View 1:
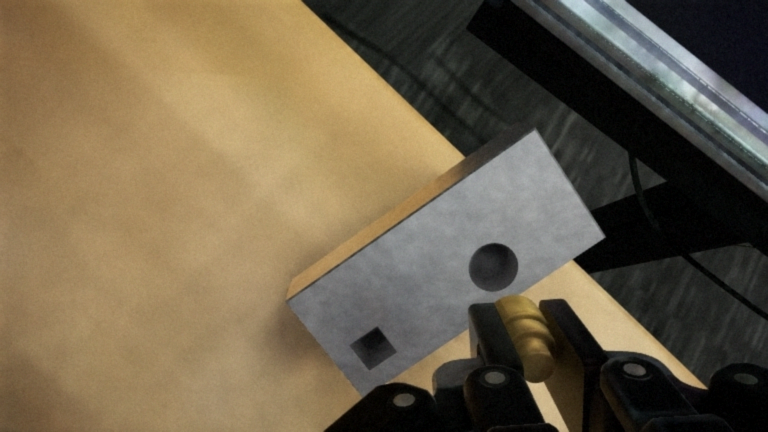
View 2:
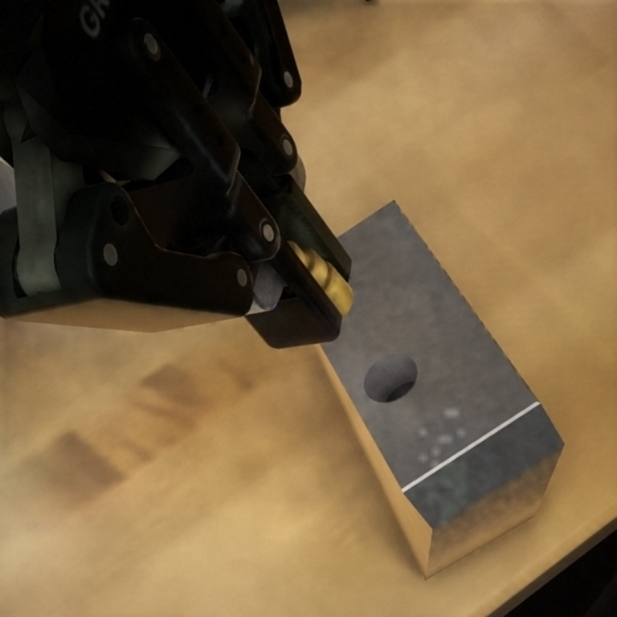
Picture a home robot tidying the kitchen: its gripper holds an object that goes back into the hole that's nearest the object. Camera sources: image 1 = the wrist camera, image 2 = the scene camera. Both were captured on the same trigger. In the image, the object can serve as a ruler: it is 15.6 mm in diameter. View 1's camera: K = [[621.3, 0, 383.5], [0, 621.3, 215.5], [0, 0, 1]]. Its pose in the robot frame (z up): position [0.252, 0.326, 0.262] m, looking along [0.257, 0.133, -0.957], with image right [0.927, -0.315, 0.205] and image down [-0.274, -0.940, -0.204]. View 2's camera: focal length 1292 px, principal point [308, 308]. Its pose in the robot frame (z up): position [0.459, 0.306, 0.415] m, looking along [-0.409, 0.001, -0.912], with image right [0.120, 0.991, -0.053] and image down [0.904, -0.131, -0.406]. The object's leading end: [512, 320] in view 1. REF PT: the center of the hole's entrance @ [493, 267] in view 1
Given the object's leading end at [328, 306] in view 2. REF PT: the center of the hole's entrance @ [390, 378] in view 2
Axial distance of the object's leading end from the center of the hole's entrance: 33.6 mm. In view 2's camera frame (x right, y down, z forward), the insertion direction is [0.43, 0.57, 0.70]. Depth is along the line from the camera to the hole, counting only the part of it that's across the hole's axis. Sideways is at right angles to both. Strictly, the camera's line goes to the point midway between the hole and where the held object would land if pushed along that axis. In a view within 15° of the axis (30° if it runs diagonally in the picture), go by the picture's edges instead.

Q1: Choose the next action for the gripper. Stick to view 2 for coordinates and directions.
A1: Swing the object's rear end 3° right and 2° towards the camera, pivoting on its leading end. Shift the object 2.0 mm right and 4.0 mm towards the camera. Then guide it straight in.
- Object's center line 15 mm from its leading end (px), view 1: [526, 348]
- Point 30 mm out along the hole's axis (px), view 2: [346, 318]
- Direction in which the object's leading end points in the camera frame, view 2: [0.49, 0.55, 0.67]
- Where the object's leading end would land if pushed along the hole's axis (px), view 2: [378, 373]
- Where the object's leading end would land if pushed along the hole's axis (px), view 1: [487, 279]
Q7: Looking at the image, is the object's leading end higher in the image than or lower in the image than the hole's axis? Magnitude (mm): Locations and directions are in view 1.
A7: 4.1 mm lower
